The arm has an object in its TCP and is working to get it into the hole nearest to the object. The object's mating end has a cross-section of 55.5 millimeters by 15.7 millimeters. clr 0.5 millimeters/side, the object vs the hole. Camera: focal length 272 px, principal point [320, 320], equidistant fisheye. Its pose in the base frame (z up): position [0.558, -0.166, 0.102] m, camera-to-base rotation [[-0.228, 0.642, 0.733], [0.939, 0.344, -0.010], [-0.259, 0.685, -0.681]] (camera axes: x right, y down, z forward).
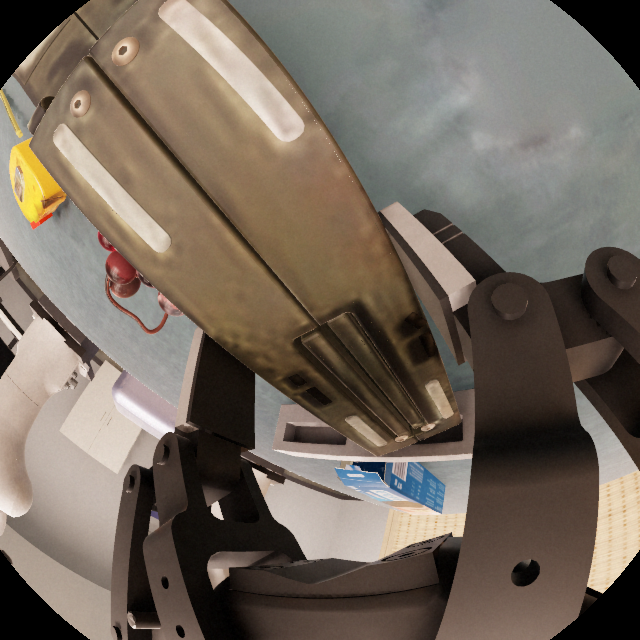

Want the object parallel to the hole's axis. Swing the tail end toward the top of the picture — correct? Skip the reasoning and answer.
no
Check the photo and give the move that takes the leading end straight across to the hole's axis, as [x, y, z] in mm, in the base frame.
[-0.2, 0.2, 0.0]
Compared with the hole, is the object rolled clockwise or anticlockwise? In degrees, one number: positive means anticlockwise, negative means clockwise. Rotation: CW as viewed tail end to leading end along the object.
20
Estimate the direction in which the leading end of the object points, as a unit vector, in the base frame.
[0.71, 0.69, -0.12]
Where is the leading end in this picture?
[415, 430]
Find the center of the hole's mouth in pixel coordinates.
[417, 431]
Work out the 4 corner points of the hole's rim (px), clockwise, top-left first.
[376, 421], [462, 414], [462, 441], [374, 445]
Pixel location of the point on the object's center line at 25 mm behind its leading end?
[404, 416]
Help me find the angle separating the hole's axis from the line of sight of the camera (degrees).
18
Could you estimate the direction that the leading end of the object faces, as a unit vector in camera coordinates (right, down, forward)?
[0.52, 0.62, 0.59]
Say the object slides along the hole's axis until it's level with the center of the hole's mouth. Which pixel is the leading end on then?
[417, 431]
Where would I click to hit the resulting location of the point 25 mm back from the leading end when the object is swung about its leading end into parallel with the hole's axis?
[404, 421]
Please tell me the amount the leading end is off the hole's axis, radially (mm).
0.3
